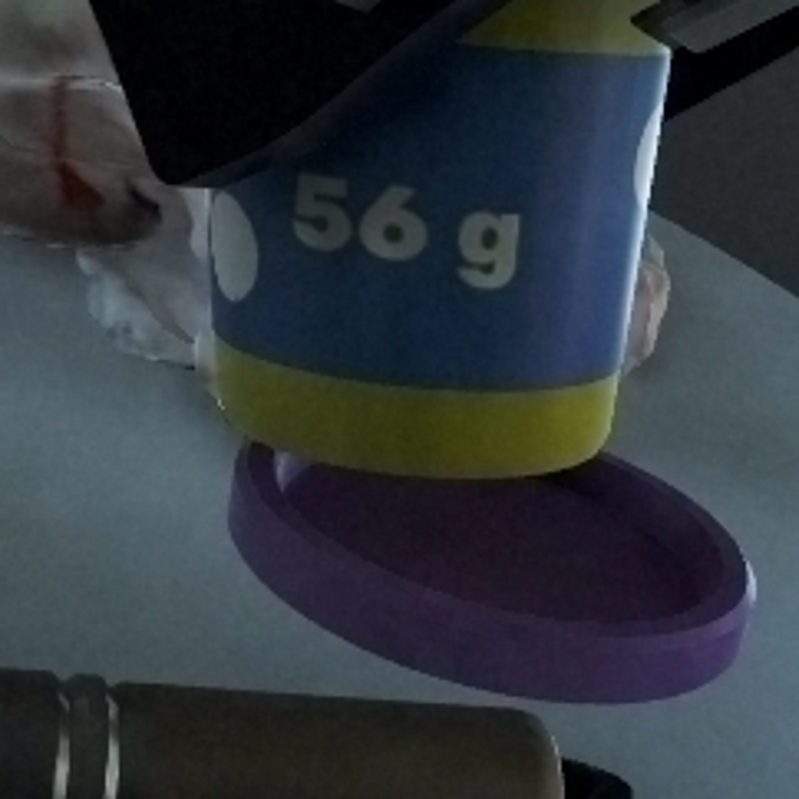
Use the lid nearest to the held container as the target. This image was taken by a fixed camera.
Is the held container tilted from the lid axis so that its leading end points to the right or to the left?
Right
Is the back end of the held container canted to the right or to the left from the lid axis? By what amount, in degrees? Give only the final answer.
Left, 8.8°
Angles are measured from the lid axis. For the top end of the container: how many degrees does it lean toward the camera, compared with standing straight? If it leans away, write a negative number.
-4.9°
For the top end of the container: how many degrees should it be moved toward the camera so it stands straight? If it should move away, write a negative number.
+4.9°
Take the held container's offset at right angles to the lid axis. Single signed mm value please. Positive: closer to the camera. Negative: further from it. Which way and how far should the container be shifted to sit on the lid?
3.4
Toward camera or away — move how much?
3.4 mm toward the camera.
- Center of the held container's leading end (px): (413, 422)
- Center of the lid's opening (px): (502, 507)
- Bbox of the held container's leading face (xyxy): [216, 374, 608, 480]
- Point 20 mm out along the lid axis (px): (555, 311)
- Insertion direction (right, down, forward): [-0.25, 0.93, 0.28]
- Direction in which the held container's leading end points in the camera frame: [-0.10, 0.98, 0.20]
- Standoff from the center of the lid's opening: 0.48 cm
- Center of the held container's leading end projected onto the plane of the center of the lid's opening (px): (402, 468)
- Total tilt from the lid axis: 10.0°
